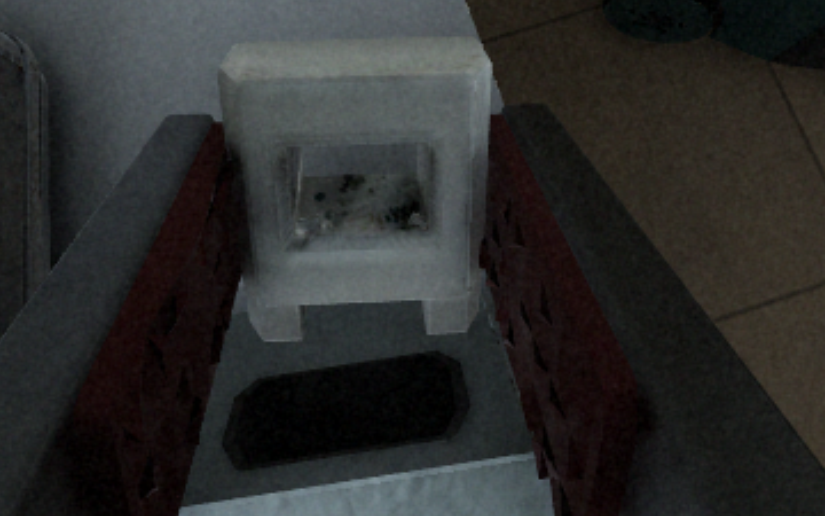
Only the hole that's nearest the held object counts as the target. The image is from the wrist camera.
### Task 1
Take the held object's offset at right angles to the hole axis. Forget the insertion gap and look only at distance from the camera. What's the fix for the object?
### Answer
Move it away from the camera.
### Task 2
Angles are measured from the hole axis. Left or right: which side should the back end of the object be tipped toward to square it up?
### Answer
Left
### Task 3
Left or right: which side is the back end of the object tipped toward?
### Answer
Right
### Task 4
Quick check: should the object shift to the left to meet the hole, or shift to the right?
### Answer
It should shift to the left.
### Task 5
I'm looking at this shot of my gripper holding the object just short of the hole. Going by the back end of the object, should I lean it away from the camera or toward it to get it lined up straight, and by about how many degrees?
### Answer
Away from the camera, 9°
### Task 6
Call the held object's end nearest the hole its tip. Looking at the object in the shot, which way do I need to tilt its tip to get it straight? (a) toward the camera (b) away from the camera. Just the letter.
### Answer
a
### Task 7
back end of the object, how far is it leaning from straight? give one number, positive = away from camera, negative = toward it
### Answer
-9°
